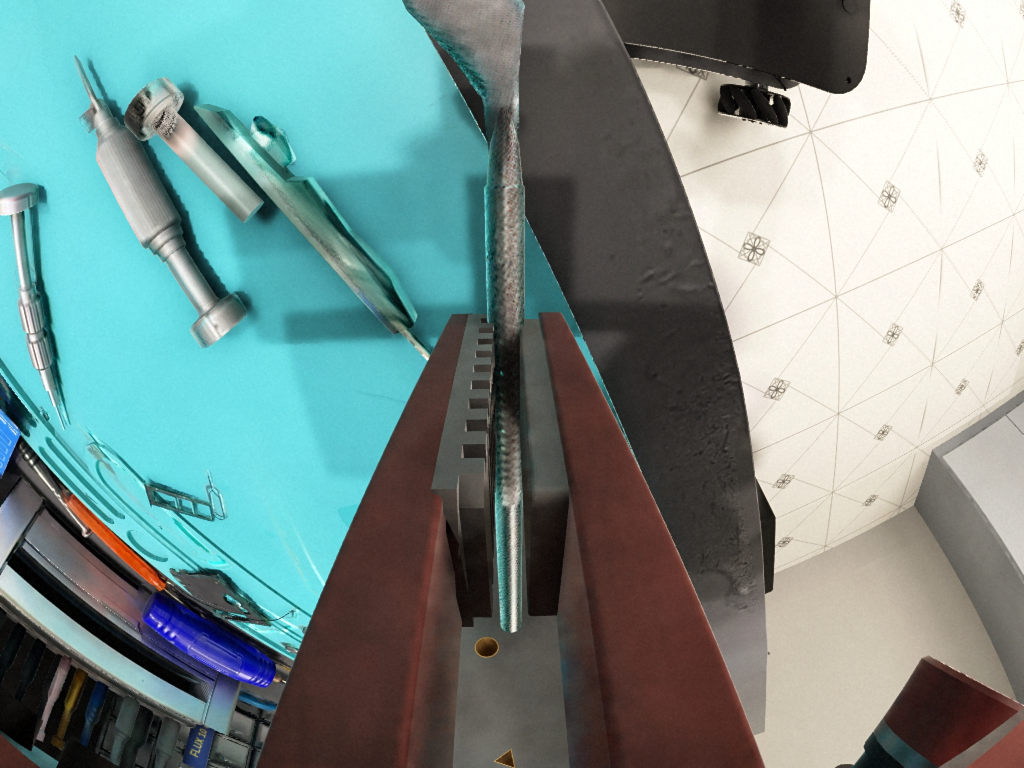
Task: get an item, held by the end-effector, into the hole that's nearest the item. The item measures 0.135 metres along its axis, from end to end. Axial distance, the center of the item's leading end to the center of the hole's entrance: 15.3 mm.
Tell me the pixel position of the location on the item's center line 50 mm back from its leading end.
[508, 479]
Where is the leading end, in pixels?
[511, 625]
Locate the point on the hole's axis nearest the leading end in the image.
[483, 625]
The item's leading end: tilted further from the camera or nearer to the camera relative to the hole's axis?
Nearer
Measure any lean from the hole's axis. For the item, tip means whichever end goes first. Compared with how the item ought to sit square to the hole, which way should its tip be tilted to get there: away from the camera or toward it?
Away from the camera
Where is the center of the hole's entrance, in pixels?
[486, 647]
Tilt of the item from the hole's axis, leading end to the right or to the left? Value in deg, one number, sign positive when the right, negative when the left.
-1.4
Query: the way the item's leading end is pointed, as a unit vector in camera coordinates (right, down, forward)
[0.01, 0.88, 0.47]
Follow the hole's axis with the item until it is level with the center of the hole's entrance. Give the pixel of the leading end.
[512, 646]
